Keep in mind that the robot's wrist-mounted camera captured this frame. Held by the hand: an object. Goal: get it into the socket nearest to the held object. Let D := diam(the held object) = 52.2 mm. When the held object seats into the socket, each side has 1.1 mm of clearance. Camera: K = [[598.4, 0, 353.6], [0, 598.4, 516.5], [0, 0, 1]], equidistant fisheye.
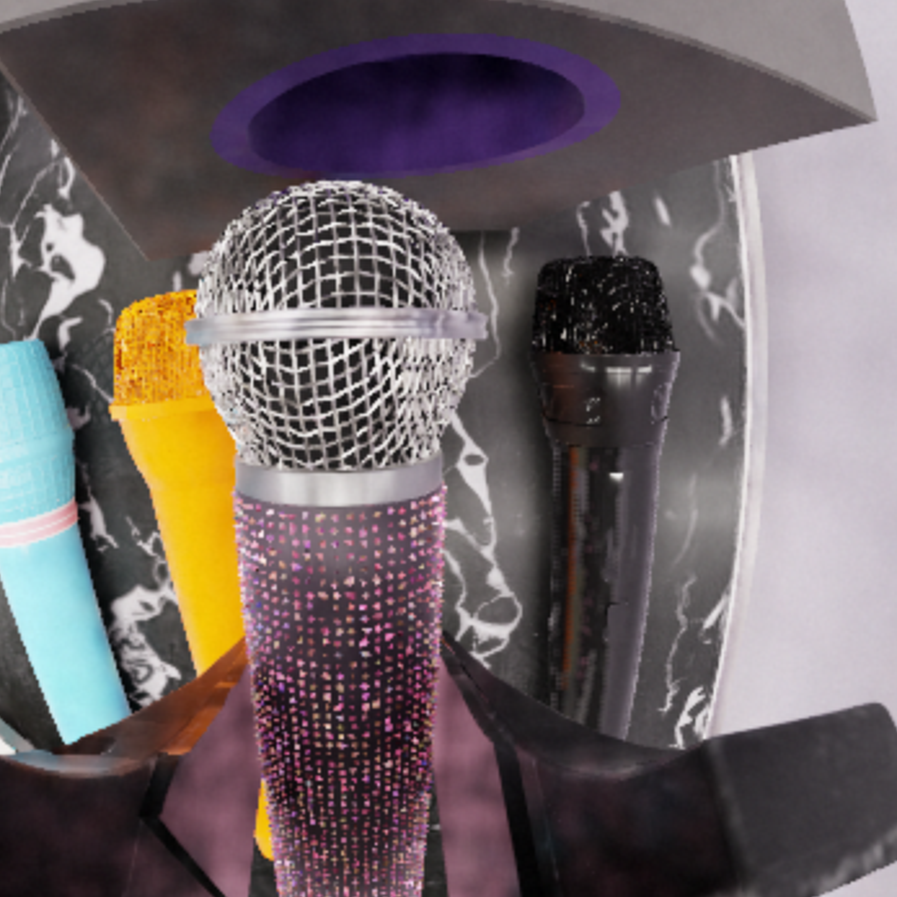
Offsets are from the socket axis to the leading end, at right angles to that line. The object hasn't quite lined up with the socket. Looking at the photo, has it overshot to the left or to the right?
It has overshot to the left.

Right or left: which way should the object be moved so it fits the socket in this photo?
right

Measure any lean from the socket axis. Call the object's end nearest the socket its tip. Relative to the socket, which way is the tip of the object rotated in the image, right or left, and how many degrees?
Right, 6 degrees

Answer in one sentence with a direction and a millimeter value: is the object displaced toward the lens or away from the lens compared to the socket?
It is displaced 8.9 mm away from the lens.

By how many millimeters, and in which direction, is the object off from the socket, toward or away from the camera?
8.9 mm away from the camera

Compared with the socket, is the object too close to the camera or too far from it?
Too far
